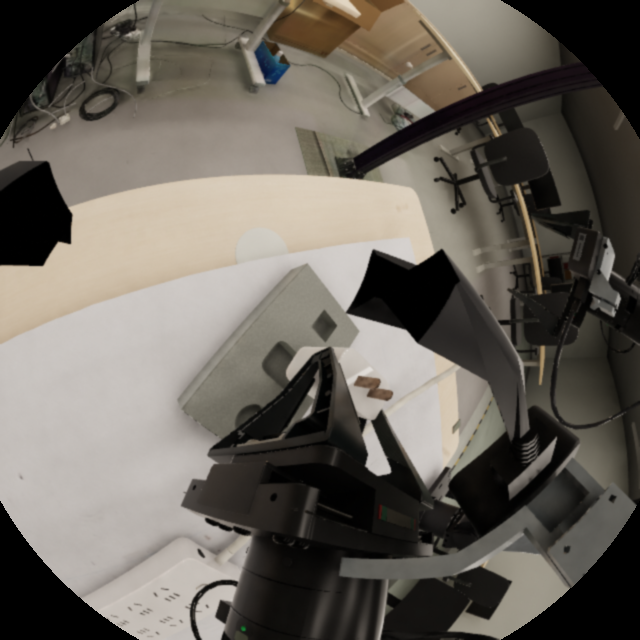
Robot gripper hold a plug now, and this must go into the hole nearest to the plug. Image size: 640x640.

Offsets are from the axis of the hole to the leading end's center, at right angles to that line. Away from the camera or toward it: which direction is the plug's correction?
Toward the camera.
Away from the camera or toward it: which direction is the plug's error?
Away from the camera.
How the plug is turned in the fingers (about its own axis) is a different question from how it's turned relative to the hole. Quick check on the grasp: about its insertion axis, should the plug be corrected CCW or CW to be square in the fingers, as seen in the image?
CW
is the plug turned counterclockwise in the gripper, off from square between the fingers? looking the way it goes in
yes
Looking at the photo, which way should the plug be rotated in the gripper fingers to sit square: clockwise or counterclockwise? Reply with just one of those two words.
clockwise
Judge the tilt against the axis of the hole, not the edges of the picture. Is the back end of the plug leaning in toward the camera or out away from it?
toward
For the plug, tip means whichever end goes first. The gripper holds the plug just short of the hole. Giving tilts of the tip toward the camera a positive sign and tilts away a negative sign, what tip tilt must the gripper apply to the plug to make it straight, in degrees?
+3°
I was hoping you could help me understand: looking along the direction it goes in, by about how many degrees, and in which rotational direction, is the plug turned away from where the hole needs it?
5° counterclockwise
